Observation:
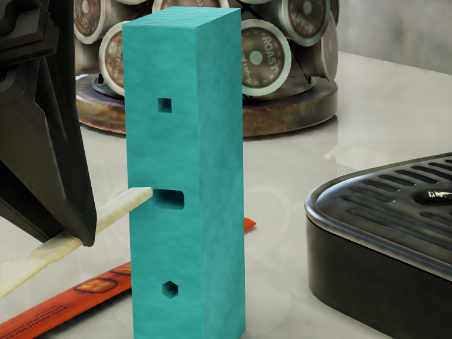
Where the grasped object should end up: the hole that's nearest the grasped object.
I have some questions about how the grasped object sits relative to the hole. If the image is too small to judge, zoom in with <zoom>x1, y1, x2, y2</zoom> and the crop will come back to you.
<zoom>110, 130, 220, 240</zoom>
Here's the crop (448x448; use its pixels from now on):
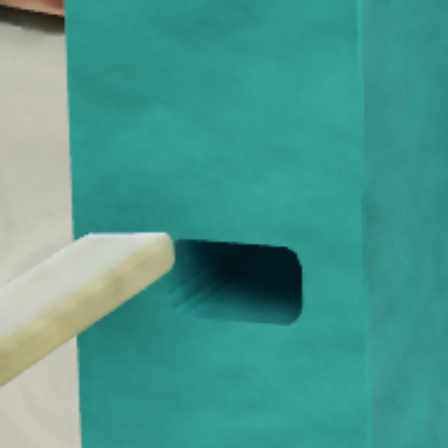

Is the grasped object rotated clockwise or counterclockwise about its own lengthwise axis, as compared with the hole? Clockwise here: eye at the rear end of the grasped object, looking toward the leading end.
counterclockwise

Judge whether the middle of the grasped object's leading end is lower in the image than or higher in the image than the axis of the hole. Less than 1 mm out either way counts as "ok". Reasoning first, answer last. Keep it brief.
Leading end at (134, 247), hole at (234, 282)
Gap along the axis ≈ 9.5 mm
Pushed straight in, it lands at (174, 221)
Its miss has a component of 55.2 px toward the top of the picture
Scale that way ≈ 10.52 px/mm
Offset = 55.2 / 10.52 = 5.2 mm
Final answer: higher

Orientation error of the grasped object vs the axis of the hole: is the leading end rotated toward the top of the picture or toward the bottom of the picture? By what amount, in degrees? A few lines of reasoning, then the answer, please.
Leading end at (134, 247)
20 mm back along its center line: (46, 306)
If it were straight, that would be at (45, 307)
The difference has a component of 0.9 px toward the top of the picture
At about 11.08 px/mm, that's 0.9 / 11.08 = 0.1 mm
Its rear end leans asin(0.1 / 20) = 0° that way
Final answer: 0 degrees
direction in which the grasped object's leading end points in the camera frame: [0.33, -0.24, 0.91]
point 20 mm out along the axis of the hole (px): (150, 341)
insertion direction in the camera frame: [0.33, -0.24, 0.91]
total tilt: 0 degrees
